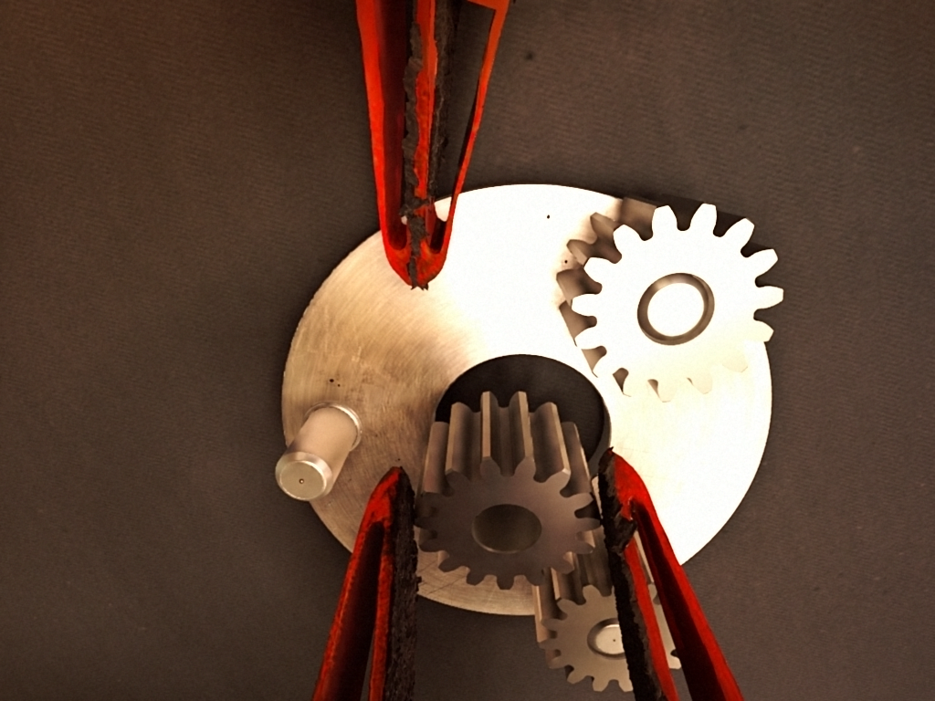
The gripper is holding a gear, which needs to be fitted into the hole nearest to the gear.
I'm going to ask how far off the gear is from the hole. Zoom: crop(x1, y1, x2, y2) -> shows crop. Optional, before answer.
crop(340, 220, 680, 560)
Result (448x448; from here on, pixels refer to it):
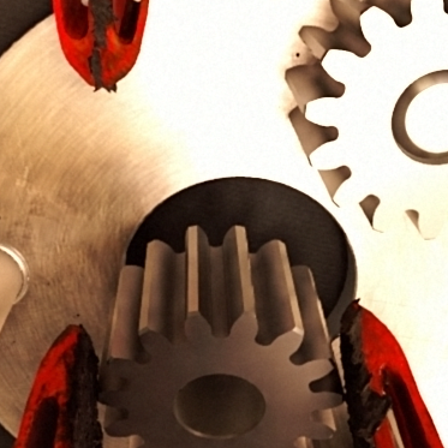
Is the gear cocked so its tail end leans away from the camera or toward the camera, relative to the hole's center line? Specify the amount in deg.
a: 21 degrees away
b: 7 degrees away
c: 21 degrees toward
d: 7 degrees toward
b
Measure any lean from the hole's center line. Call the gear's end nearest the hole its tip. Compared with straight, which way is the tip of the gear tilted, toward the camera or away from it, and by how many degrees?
Toward the camera, 7°
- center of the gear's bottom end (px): (214, 310)
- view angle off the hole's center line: 31 degrees
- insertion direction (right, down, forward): [0.04, -0.36, 0.93]
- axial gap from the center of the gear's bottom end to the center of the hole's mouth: 8.9 mm
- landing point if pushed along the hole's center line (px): (213, 287)
